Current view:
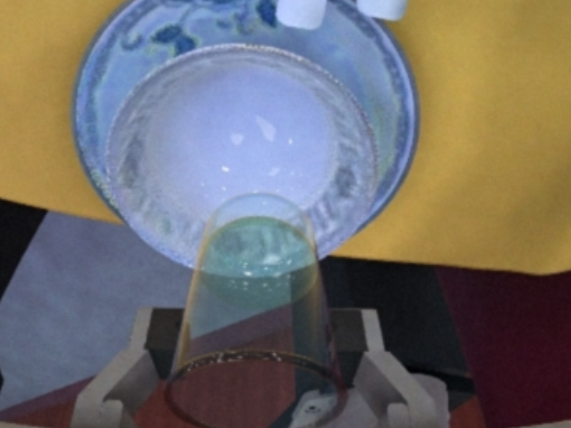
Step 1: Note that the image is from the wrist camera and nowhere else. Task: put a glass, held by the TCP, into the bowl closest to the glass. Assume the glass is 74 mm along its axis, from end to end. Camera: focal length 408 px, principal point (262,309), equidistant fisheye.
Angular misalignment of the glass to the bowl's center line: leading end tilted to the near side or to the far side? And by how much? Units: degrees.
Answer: 0 degrees

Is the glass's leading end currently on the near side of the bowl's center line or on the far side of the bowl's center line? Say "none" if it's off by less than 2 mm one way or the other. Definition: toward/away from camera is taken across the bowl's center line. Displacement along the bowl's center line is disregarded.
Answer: far side

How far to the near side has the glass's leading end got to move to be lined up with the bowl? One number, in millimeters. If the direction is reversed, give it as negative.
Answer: 11
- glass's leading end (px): (259,232)
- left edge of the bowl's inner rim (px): (110,181)
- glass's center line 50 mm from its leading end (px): (256,337)
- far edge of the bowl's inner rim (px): (238,275)
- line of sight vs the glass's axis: 40 degrees
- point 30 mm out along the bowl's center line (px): (237,228)
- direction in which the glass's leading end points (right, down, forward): [0.01, -0.77, 0.64]
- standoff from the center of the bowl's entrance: 19 mm
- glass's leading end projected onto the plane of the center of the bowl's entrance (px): (259,204)
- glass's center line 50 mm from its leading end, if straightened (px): (257,338)
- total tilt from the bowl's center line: 1 degree
